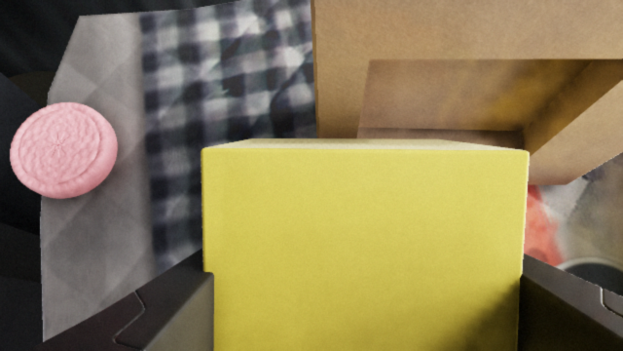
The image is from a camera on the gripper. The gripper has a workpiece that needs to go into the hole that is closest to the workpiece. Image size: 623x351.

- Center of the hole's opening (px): (465, 120)
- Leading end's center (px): (352, 142)
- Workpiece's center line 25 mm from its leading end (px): (351, 242)
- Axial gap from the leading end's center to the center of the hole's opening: 13.2 mm
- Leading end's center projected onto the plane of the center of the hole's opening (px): (352, 93)
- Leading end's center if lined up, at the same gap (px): (469, 164)

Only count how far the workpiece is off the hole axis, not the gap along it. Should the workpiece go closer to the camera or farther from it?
Farther

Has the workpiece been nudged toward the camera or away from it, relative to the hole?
Toward it

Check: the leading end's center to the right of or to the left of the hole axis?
Left

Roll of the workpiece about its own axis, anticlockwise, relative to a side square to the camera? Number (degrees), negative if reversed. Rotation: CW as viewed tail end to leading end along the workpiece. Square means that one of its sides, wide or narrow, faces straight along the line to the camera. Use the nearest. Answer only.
-4

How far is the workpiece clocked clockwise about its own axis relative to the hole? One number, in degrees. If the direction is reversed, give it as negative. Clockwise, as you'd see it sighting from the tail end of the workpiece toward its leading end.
1

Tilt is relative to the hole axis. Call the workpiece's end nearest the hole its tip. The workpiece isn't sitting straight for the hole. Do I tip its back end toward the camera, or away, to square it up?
Toward

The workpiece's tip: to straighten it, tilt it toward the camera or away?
Away, by 25°.

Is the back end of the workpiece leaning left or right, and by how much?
Left, 5°
